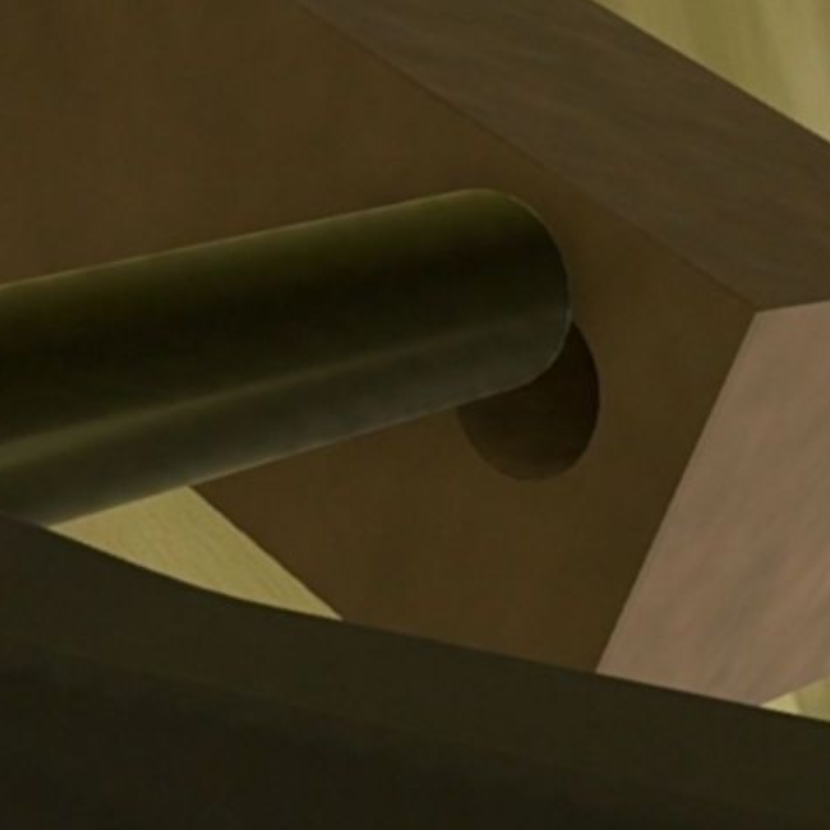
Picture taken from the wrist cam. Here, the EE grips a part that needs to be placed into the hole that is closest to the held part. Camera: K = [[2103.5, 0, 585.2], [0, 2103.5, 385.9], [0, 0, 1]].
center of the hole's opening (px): (523, 387)
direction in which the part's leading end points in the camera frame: [0.58, -0.21, 0.79]
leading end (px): (494, 288)
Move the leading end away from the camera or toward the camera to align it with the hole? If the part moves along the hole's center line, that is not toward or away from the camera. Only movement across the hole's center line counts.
away
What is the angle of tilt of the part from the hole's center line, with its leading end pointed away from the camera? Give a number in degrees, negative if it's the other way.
1
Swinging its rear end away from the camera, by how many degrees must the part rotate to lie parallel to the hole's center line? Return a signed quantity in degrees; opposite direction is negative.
1
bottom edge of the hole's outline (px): (538, 482)
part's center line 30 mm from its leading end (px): (164, 380)
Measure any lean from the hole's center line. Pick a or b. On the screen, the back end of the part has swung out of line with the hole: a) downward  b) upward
a
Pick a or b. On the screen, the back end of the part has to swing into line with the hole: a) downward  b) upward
b
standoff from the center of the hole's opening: 13 mm
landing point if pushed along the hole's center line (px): (609, 274)
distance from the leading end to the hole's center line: 12 mm
